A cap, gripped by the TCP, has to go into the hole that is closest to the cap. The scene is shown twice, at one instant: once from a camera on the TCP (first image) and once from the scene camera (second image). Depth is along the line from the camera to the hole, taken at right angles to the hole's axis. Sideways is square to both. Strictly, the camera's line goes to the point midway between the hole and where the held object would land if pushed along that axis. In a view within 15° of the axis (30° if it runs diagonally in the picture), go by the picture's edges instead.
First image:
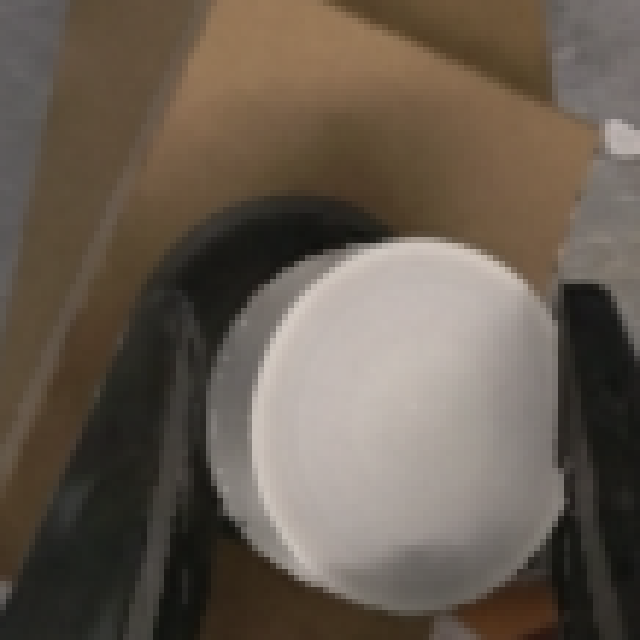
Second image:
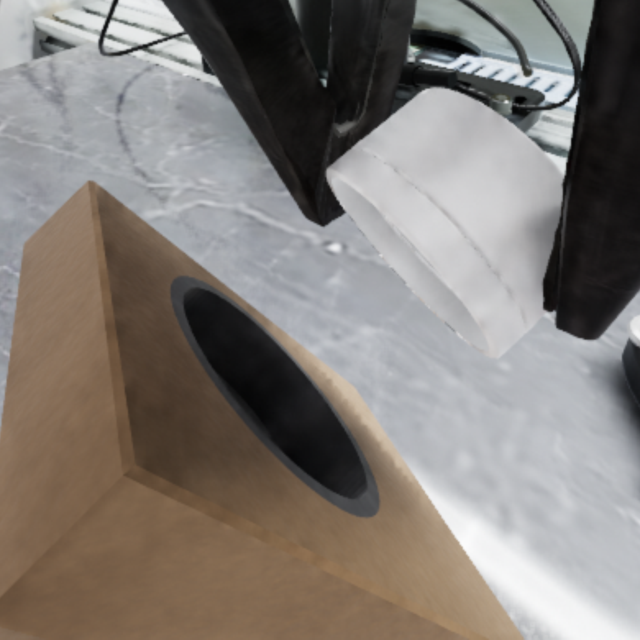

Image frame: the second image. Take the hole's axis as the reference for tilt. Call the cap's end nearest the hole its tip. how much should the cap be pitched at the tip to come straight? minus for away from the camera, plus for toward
-5°
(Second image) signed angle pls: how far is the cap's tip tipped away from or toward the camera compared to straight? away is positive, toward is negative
-5°
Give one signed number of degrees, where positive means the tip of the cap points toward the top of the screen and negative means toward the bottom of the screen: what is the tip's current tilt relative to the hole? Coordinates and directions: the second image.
3
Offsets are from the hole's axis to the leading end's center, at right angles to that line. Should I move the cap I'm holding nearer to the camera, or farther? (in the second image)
I should move it farther.
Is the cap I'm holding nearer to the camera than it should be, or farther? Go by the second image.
It's nearer than it should be.
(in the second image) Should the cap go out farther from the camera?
Yes
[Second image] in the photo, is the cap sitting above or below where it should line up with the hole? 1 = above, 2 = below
2
